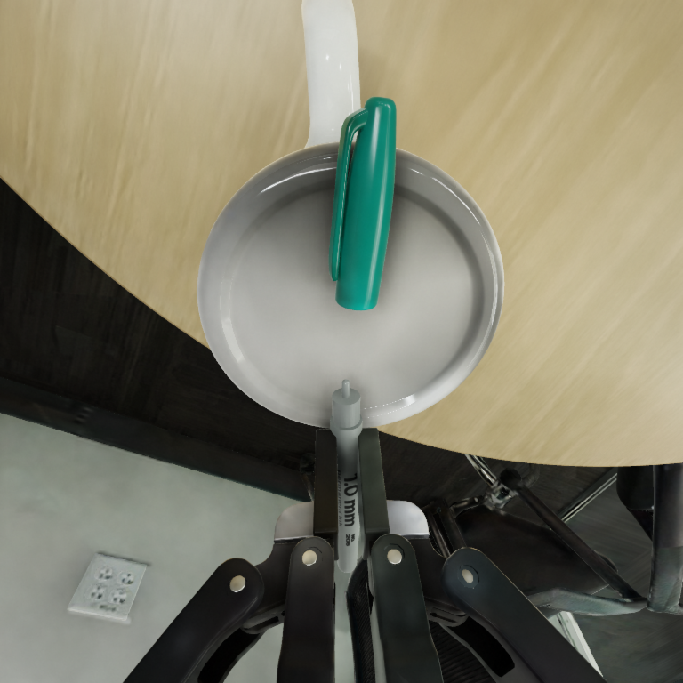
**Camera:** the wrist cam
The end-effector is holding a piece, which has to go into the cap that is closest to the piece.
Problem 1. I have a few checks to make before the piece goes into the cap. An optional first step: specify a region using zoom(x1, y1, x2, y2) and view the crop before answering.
zoom(230, 200, 480, 450)
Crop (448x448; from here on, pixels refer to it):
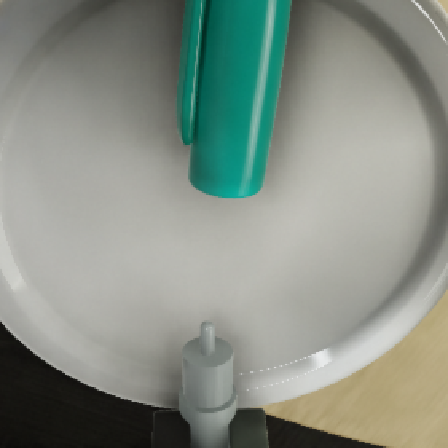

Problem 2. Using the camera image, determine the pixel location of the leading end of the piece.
(207, 322)

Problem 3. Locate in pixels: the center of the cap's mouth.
(225, 181)

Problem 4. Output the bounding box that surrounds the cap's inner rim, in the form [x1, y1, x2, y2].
[192, 167, 258, 196]

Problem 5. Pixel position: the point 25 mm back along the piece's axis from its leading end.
(208, 425)

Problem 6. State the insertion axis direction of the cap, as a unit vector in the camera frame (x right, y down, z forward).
[0.09, -0.86, -0.51]

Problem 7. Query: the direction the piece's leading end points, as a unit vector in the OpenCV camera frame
[-0.01, -0.87, -0.50]

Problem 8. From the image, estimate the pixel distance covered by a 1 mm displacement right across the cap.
6.2

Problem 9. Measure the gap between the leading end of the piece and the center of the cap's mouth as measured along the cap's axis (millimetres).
28 mm

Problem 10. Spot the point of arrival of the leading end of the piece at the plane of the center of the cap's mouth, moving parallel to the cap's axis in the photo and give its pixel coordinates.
(224, 181)

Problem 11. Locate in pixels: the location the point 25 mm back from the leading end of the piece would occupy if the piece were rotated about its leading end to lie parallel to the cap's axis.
(195, 423)

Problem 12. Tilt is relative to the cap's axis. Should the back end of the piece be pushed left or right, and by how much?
Left, 6.0°

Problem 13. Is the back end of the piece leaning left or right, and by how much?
Right, 6.0°
